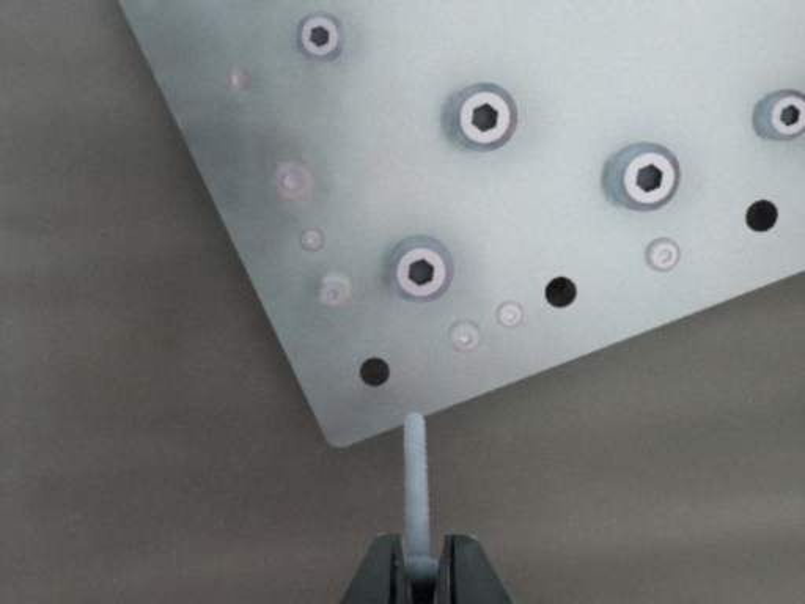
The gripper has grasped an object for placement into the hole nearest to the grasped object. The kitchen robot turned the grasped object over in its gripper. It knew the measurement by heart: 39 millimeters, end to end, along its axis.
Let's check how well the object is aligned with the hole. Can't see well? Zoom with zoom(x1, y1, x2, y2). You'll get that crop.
zoom(280, 310, 560, 590)
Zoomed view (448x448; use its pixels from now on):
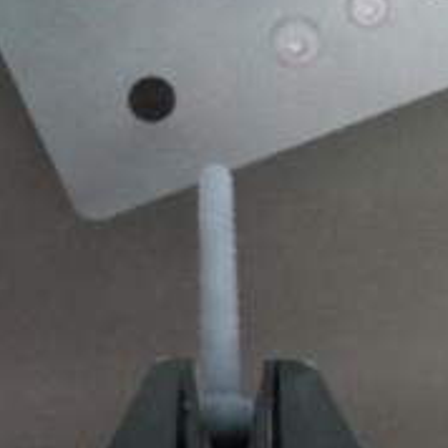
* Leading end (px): (215, 175)
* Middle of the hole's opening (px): (151, 99)
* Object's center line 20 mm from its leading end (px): (218, 306)
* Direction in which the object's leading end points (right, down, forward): [0.00, -0.44, 0.90]
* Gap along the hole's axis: 27.5 mm
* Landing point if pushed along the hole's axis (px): (208, 92)

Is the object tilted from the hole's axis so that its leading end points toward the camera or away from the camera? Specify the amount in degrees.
13° toward

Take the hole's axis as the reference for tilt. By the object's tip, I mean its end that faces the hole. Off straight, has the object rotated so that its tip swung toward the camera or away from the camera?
Toward the camera

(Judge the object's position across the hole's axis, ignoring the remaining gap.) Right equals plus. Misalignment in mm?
7.1 mm

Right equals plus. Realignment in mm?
-7.1 mm

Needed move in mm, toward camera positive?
-0.9 mm

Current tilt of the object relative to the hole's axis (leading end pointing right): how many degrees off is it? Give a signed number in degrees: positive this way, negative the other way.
1
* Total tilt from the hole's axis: 13°
